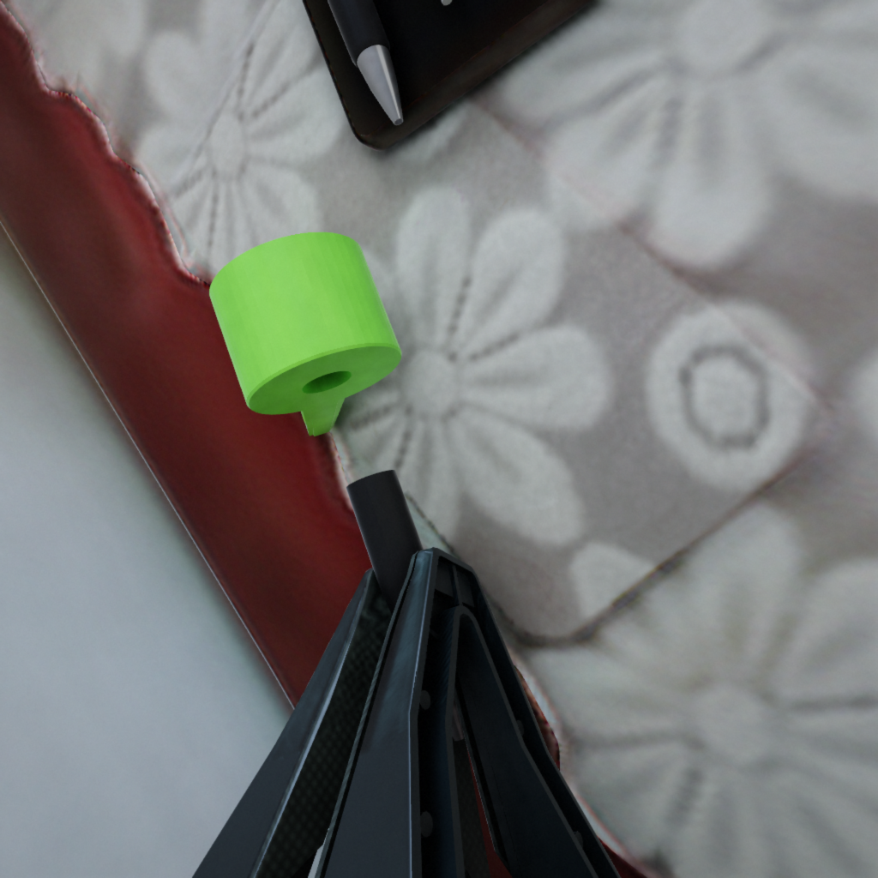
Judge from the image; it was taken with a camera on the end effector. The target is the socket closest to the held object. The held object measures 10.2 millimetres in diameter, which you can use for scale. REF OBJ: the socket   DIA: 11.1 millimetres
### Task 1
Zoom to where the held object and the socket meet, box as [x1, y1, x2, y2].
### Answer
[140, 230, 560, 650]
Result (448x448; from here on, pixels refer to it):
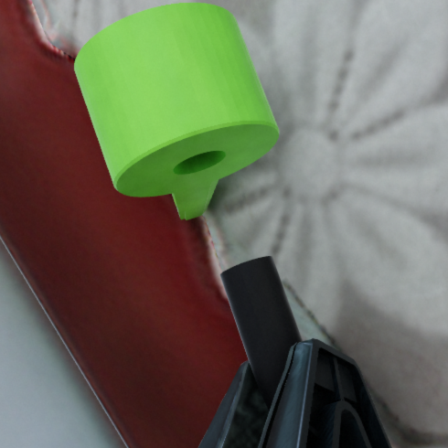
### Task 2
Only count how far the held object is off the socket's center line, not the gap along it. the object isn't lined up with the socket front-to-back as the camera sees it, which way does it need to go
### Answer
back, away from the camera
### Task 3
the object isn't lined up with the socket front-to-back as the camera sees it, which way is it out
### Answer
forward, toward the camera
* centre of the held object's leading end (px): (246, 266)
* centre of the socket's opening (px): (199, 162)
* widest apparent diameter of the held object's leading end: 56 px
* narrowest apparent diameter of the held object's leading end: 9 px
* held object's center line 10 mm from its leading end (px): (264, 317)
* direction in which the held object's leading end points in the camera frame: [-0.34, -0.92, 0.18]
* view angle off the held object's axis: 81°
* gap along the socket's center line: 2.42 cm
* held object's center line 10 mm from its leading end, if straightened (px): (265, 317)
